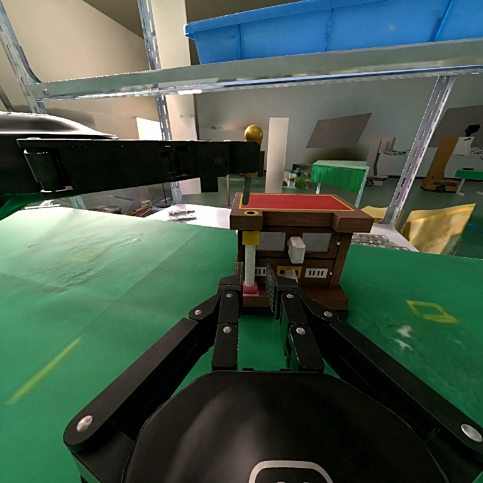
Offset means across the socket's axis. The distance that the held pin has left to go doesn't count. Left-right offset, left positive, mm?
6 mm

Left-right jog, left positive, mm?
-6 mm

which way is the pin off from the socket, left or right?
left

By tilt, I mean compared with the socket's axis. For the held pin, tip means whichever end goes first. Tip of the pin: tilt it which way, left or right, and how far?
6.5° to the right

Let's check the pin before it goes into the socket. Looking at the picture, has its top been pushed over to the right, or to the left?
Right
